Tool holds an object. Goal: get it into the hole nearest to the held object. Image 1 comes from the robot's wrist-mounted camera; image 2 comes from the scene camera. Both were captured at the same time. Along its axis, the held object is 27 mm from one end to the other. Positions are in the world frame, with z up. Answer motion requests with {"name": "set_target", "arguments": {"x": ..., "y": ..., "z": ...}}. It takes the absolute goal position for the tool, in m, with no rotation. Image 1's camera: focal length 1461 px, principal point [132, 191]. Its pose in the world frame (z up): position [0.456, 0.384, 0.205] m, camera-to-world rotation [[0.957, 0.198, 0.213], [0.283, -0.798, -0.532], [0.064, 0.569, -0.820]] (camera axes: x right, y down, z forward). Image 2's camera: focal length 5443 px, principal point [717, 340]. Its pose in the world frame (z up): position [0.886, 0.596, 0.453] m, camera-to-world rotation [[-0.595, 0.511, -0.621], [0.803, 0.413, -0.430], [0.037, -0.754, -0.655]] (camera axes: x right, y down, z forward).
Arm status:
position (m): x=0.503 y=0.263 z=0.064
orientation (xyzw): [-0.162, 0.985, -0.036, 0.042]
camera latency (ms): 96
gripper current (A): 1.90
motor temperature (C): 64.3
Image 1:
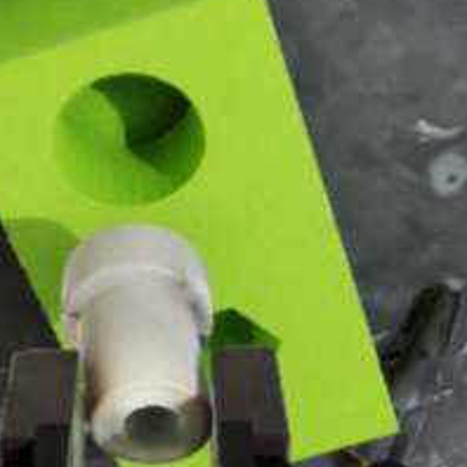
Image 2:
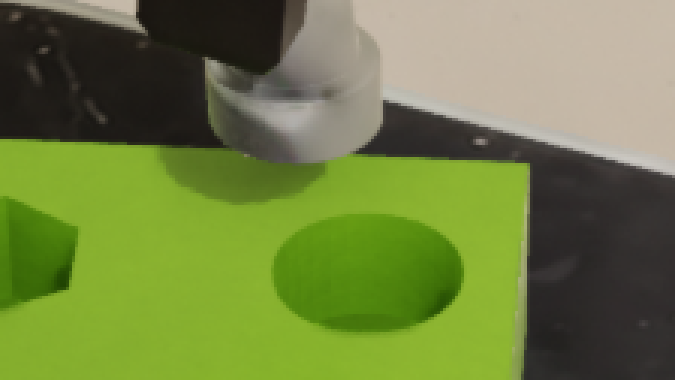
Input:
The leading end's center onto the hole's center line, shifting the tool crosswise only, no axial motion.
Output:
{"name": "set_target", "arguments": {"x": 0.501, "y": 0.272, "z": 0.064}}
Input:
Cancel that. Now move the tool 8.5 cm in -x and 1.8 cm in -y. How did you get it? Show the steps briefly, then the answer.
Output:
Now at x=0.503 y=0.263 z=0.064
Move by x=-0.085 y=-0.018 z=0.000
x: 0.503 - 0.085 = 0.418
y: 0.263 - 0.018 = 0.245
z: 0.064 + 0.000 = 0.064
=> {"name": "set_target", "arguments": {"x": 0.418, "y": 0.245, "z": 0.064}}
